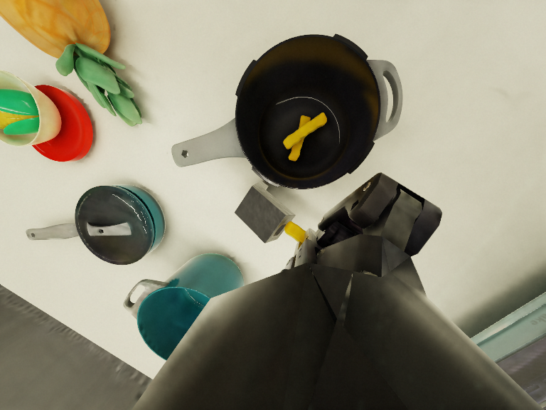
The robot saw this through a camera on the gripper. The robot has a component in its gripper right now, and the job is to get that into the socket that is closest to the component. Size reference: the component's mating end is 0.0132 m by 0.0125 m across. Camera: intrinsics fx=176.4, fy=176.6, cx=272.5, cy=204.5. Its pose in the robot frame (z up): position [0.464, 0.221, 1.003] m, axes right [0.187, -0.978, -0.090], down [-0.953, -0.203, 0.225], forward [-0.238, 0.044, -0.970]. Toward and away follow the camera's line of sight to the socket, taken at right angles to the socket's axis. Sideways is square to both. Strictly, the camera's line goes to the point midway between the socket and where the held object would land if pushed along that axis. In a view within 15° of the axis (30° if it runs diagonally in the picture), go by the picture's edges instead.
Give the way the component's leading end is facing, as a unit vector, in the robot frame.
[0.36, 0.88, -0.32]
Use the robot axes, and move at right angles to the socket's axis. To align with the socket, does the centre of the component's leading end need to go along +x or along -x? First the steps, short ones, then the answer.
Move down in the image ≈ 8.6 mm, along [-0.82, 0.50, 0.28]
Move farther from the camera ≈ 5.5 mm, along [-0.45, -0.24, -0.86]
x: 8.6 × -0.82 + 5.5 × -0.45 = -9.5 mm
So: -x
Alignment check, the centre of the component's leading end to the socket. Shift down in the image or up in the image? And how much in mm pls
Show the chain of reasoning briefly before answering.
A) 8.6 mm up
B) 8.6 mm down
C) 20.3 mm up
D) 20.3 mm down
Leading end at (286, 224), socket at (279, 230)
Gap along the axis ≈ 2.5 mm
Pushed straight in, it lands at (284, 223)
Its miss has a component of 8.5 px up in the image
Scale that way ≈ 0.99 px/mm
Offset = 8.5 / 0.99 = 8.6 mm
So: B
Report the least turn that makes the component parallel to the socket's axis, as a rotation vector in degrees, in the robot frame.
[-6, 2, -1]
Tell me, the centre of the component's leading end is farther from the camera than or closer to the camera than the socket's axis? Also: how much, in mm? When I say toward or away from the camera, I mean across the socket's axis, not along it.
Can't tell exactly from this view: somewhere between 12.0 mm closer and 6.0 mm farther. I'd look again from closer, or from another side.
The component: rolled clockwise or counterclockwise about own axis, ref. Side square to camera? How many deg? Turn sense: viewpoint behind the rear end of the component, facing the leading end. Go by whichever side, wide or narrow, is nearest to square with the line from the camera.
Hard to tell from this view: somewhere between 31 degrees clockwise and 5 degrees counterclockwise. I'd look again from closer, or from another side.
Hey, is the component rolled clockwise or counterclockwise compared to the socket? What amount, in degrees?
Unclear from this view: somewhere between 53 degrees clockwise and 18 degrees clockwise. I'd look again from closer, or from another side.
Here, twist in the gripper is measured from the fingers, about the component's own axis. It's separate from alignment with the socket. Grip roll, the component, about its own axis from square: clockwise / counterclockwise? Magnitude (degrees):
Hard to tell from this view: somewhere between 44 degrees clockwise and 9 degrees clockwise. I'd look again from closer, or from another side.
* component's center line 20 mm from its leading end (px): (302, 237)
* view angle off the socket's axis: 76 degrees
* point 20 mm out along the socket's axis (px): (294, 243)
